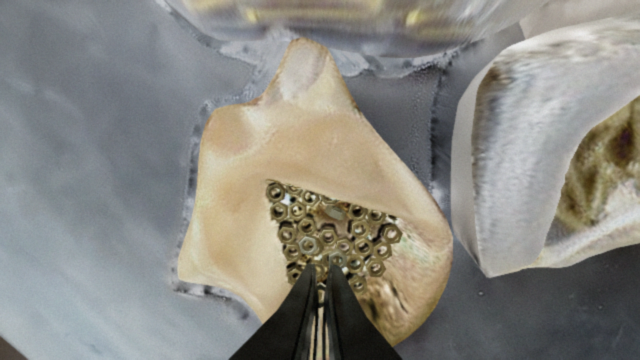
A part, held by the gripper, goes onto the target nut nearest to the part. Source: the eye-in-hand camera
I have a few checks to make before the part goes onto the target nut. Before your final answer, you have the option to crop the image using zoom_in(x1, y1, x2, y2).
zoom_in(280, 220, 380, 320)
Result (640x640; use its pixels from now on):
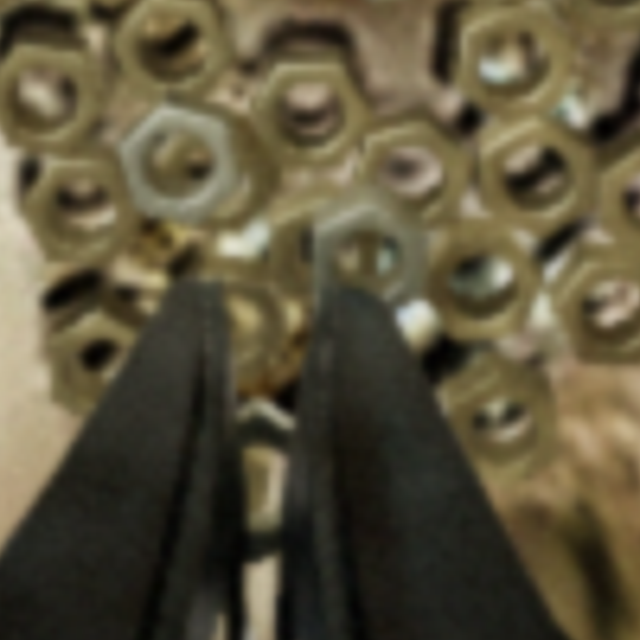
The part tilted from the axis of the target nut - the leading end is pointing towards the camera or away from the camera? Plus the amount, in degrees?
Away, 17 deg
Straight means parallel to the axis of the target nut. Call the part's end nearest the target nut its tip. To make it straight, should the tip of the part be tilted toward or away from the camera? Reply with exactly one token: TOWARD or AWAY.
TOWARD
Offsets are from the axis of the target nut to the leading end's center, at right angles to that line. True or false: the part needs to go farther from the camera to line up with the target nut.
False
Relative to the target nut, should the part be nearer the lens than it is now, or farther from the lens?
Nearer
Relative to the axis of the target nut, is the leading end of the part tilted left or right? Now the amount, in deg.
0 deg
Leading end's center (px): (258, 471)
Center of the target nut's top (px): (227, 329)
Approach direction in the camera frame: [0.05, -0.11, 0.99]
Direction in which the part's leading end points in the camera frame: [0.01, 0.19, 0.98]
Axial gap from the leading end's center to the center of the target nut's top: 11.2 mm
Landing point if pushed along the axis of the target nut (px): (265, 381)
